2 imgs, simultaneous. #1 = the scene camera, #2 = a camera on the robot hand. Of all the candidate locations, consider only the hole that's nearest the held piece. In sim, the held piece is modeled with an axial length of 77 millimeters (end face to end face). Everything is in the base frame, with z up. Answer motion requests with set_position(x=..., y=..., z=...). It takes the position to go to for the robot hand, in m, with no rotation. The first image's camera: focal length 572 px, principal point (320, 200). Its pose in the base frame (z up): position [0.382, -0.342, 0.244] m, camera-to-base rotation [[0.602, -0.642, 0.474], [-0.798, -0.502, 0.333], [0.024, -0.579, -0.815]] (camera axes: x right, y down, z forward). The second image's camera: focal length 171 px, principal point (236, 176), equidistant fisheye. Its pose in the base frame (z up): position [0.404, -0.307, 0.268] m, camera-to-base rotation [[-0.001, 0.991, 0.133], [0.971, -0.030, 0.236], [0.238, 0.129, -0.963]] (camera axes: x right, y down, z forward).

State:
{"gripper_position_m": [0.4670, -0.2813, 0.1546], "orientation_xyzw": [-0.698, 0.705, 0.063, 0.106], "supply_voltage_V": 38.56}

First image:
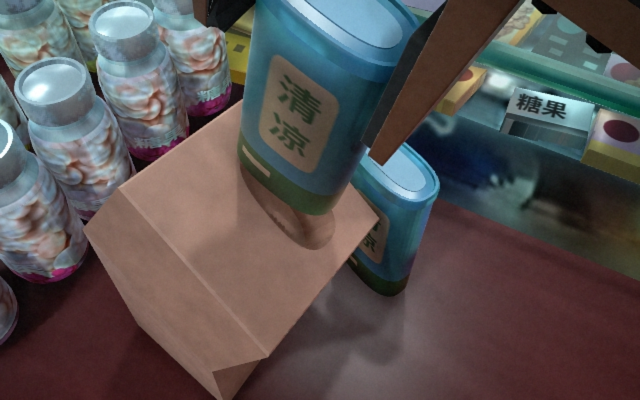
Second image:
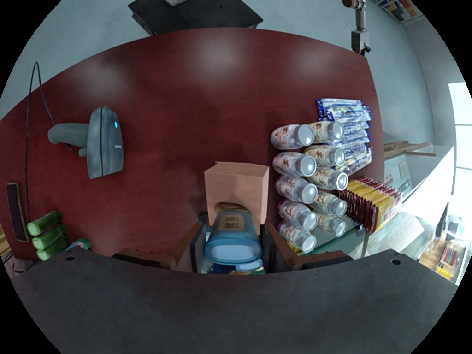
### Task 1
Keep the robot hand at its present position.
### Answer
set_position(x=0.4670, y=-0.2813, z=0.1546)
